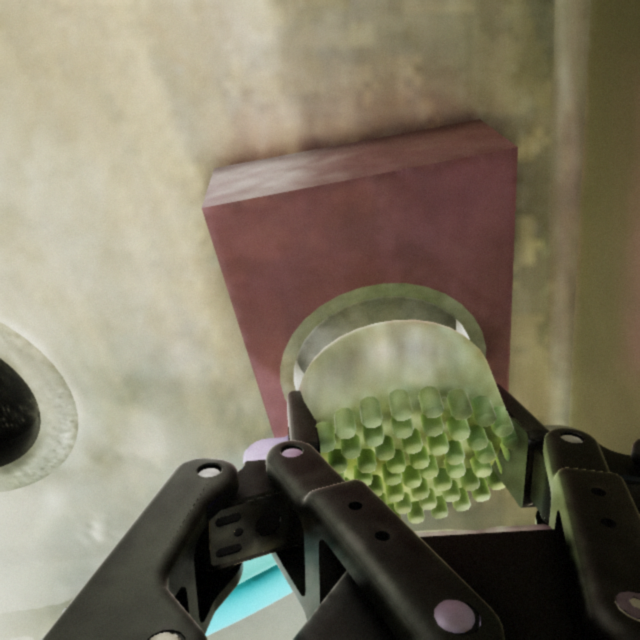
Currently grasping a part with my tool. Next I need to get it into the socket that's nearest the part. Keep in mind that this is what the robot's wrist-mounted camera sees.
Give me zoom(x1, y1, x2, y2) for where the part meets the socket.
zoom(200, 120, 580, 500)
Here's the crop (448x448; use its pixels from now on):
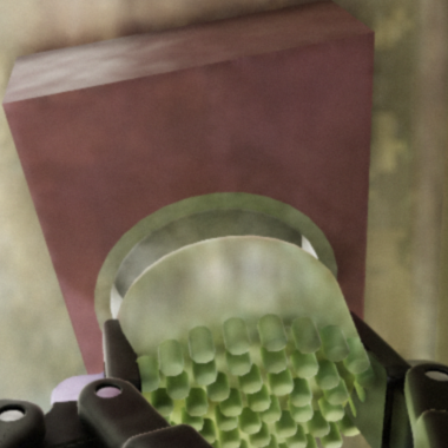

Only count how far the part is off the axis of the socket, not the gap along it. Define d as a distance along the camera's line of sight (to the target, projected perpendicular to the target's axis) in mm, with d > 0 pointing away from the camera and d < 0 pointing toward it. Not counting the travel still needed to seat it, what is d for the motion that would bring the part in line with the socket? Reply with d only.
4.8

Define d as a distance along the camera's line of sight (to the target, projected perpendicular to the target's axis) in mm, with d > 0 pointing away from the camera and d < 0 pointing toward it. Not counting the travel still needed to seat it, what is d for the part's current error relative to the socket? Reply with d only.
-4.8

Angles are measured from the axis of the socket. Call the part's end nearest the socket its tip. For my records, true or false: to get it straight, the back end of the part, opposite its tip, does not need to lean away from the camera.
True

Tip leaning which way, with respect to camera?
Toward the camera.

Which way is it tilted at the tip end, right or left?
right

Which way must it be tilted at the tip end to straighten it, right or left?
left
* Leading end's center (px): [225, 307]
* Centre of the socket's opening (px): [216, 298]
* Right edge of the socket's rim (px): [321, 271]
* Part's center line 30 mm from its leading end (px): [245, 402]
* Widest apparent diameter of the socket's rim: 213 px
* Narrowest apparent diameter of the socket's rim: 163 px
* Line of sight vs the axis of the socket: 41°
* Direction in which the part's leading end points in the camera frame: [-0.07, -0.69, 0.72]
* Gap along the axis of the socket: 10.2 mm
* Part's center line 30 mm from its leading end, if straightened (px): [247, 389]
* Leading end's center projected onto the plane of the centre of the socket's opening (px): [218, 284]
